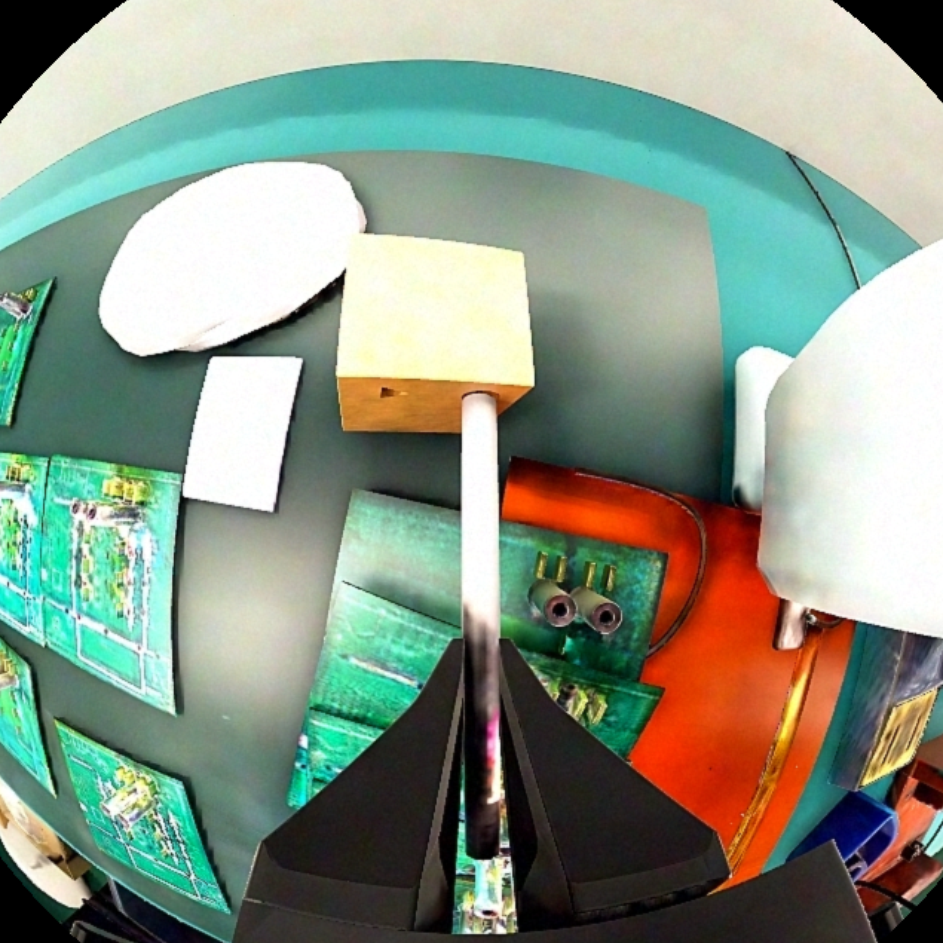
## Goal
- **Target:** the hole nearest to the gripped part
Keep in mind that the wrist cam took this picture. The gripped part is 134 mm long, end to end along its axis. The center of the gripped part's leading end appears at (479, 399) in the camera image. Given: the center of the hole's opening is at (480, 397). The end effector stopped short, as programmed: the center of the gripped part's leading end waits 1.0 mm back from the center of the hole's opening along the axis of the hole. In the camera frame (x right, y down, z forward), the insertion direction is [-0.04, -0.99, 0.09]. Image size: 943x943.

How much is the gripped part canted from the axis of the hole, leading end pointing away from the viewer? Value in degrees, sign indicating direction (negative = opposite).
9
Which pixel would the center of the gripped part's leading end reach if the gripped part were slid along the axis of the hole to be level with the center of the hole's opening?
(479, 396)
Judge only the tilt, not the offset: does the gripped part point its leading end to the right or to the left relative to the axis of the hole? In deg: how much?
Right, 1 deg
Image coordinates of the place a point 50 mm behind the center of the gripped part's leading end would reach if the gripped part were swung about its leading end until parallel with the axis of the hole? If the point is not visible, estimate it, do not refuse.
(485, 572)
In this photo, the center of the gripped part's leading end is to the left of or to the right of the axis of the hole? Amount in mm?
Left, 0.5 mm
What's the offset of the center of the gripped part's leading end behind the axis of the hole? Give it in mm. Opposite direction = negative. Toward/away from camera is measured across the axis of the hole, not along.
-0.5
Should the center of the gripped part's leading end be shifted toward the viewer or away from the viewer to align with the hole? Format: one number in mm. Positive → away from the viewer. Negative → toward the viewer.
0.5
